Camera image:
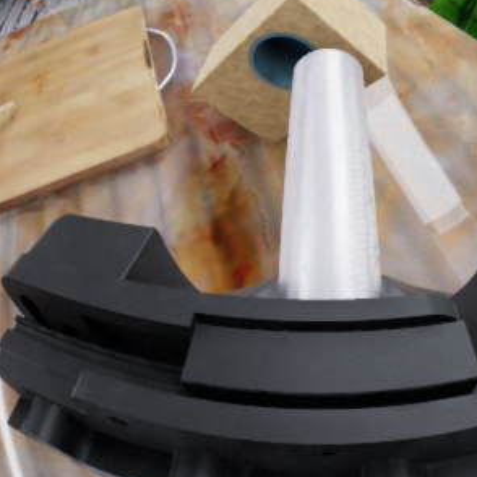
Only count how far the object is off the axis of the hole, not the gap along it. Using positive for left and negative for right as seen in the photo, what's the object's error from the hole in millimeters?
-27 mm
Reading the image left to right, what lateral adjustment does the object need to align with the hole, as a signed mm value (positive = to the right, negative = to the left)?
-27 mm
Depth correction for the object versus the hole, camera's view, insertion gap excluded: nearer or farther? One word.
farther
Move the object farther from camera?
Yes
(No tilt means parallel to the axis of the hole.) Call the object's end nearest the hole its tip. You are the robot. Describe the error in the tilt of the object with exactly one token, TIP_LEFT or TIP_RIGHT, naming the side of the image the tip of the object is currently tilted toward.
TIP_LEFT
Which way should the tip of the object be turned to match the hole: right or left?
Right
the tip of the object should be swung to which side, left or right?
right
